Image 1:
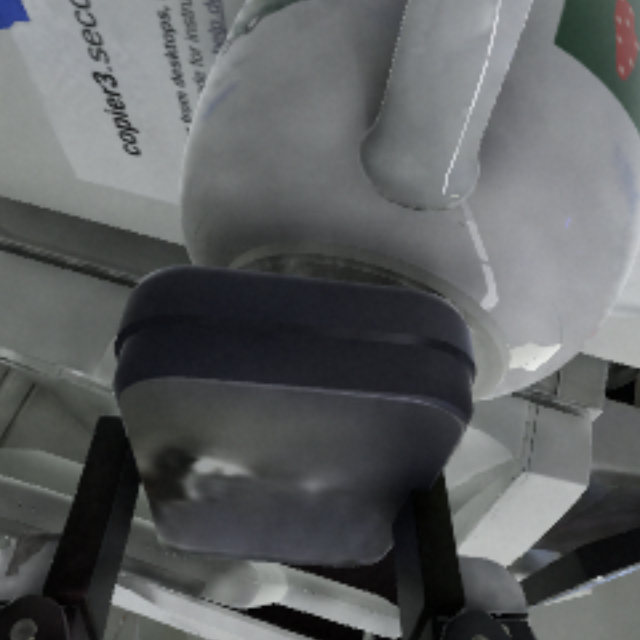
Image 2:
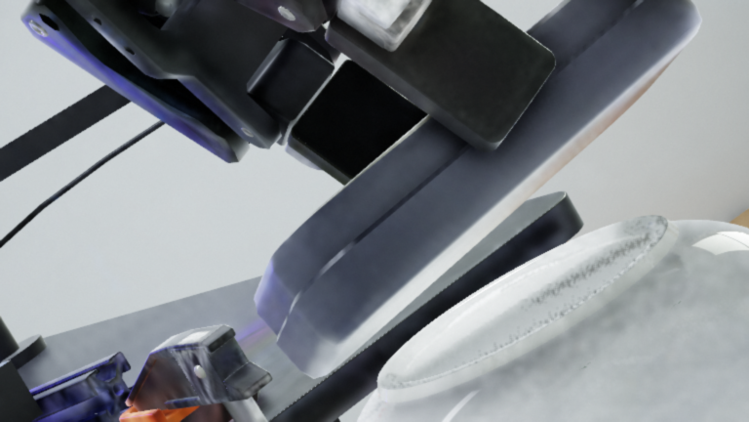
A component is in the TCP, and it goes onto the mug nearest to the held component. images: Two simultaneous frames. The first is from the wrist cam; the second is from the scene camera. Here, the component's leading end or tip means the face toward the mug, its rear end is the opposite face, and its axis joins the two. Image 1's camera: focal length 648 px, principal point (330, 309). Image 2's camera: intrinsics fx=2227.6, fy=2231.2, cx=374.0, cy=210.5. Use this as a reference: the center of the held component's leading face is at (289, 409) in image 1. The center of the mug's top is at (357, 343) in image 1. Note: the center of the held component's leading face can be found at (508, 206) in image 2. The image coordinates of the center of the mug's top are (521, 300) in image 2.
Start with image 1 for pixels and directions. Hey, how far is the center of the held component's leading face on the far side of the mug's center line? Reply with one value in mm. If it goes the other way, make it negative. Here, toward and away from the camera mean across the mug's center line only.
4

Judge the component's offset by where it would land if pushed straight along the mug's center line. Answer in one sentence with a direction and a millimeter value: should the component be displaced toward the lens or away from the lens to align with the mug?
It should be displaced 4 mm toward the lens.

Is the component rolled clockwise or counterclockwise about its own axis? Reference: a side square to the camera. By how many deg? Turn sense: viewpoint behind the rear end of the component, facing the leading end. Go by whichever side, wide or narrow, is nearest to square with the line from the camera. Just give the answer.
3° clockwise

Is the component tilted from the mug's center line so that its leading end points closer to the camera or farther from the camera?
Farther

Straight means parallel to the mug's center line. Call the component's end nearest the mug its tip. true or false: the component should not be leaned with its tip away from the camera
true

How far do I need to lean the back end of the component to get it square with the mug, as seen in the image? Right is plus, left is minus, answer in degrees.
-15°
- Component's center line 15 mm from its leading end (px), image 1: (285, 473)
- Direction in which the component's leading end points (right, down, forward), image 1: [0.02, -0.81, 0.59]
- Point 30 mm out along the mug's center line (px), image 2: (447, 171)
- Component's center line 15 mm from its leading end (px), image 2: (456, 150)
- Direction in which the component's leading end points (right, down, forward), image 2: [0.67, 0.74, -0.09]
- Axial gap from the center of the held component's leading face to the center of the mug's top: 19 mm
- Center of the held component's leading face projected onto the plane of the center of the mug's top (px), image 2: (555, 289)
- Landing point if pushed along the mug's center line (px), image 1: (316, 337)
